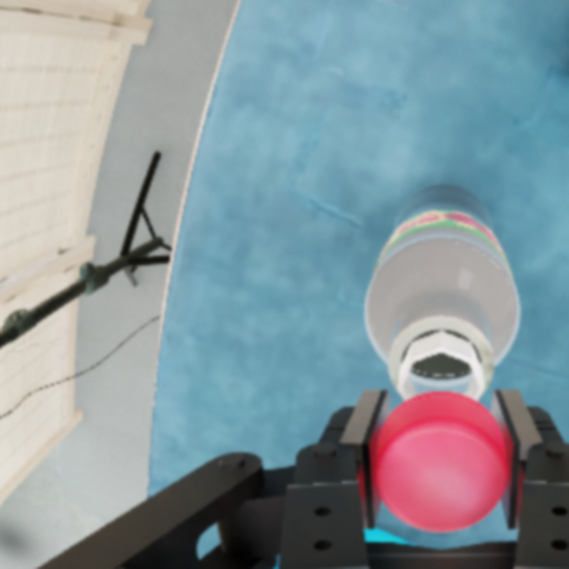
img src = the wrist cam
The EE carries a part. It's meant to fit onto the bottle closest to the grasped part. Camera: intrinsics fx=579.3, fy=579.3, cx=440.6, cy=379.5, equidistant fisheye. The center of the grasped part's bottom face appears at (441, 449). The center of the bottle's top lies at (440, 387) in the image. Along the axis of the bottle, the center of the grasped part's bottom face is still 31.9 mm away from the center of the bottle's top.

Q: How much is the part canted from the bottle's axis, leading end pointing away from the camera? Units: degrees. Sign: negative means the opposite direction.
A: 7.0

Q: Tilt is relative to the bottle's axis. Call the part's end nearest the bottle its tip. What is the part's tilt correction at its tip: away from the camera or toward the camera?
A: The tip needs 7.0° toward the camera.
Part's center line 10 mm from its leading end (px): (441, 469)
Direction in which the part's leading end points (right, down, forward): [0.00, -0.34, 0.94]
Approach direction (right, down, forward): [0.01, -0.45, 0.89]
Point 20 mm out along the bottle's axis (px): (440, 422)
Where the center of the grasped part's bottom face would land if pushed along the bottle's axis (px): (441, 388)
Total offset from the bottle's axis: 0.1 cm
